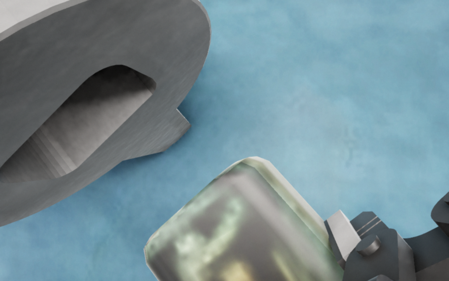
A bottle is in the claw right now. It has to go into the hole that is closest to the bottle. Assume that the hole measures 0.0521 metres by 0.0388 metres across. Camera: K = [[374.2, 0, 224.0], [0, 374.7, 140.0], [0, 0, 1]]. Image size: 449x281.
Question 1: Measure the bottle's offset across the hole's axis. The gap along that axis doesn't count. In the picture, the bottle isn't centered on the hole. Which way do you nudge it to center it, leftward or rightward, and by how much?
Leftward, 15.0 mm
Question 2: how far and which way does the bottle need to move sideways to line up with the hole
15.0 mm left
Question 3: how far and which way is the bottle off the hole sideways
15.0 mm right
